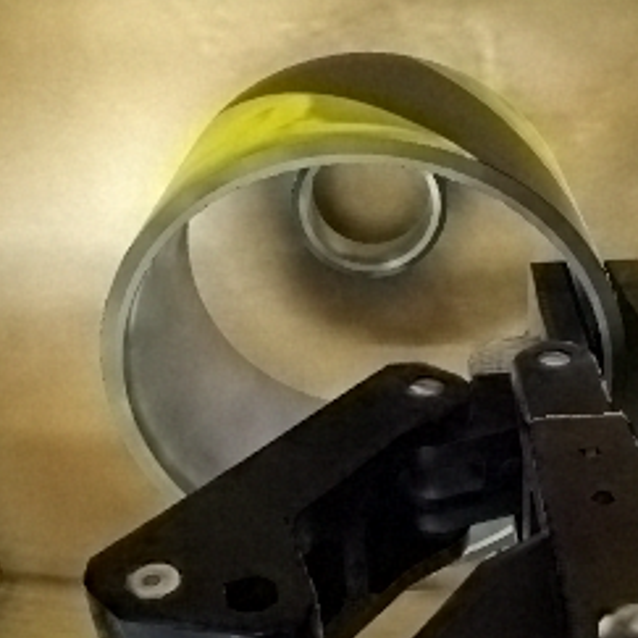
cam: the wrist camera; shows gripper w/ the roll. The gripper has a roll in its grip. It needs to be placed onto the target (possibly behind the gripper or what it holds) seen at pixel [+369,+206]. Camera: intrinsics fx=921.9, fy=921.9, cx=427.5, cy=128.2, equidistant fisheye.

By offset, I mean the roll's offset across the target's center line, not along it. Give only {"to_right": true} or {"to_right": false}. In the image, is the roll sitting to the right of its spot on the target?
{"to_right": true}
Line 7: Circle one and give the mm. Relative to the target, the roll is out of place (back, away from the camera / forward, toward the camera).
Back, away from the camera, 6.4 mm
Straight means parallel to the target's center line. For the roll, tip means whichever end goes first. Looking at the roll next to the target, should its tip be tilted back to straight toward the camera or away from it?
Its tip should be tilted back away from the camera.
